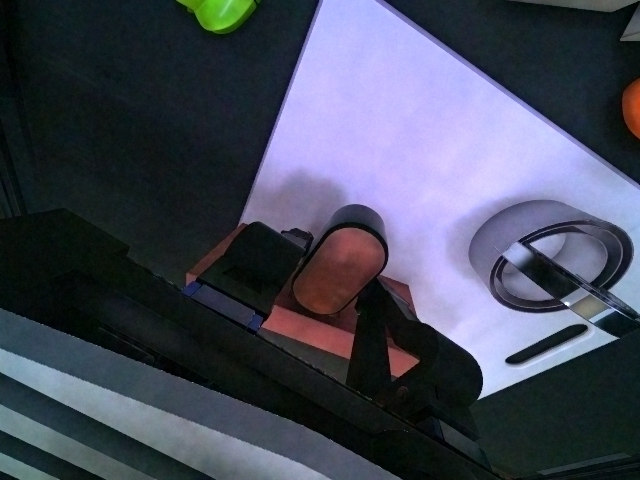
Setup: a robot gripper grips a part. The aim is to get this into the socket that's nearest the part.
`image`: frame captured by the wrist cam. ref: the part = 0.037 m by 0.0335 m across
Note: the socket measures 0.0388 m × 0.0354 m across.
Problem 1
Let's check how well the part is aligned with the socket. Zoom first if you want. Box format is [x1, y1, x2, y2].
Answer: [210, 150, 400, 340]
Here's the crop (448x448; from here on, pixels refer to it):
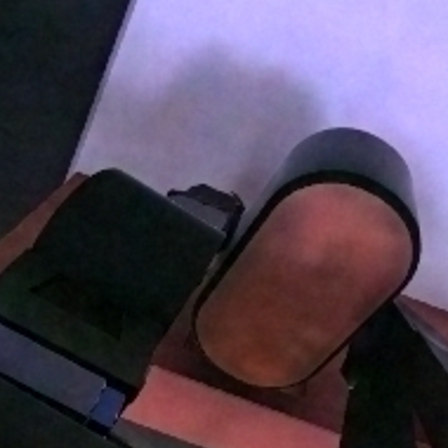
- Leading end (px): [239, 336]
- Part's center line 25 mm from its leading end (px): [284, 282]
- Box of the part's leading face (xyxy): [200, 290, 271, 392]
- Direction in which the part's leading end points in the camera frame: [-0.51, 0.71, 0.48]
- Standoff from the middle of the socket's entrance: 6.7 mm
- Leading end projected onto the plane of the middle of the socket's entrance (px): [232, 351]
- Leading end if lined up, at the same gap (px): [260, 320]
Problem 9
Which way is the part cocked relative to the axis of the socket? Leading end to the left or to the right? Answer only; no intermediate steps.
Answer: Left
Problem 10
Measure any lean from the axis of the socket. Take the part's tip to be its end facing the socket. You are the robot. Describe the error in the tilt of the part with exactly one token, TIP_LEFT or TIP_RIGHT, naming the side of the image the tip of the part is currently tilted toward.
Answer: TIP_LEFT
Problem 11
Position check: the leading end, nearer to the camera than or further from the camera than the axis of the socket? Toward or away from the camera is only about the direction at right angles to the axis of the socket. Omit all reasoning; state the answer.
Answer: Nearer
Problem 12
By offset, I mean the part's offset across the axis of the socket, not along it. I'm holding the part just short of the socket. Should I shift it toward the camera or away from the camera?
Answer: I should shift it away from the camera.
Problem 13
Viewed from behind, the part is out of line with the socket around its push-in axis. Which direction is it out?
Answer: Clockwise
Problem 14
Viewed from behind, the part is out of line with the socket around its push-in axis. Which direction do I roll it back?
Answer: Counterclockwise
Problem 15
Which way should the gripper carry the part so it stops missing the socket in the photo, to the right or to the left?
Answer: It should carry it to the right.
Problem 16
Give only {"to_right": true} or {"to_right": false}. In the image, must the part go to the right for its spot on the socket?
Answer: {"to_right": true}
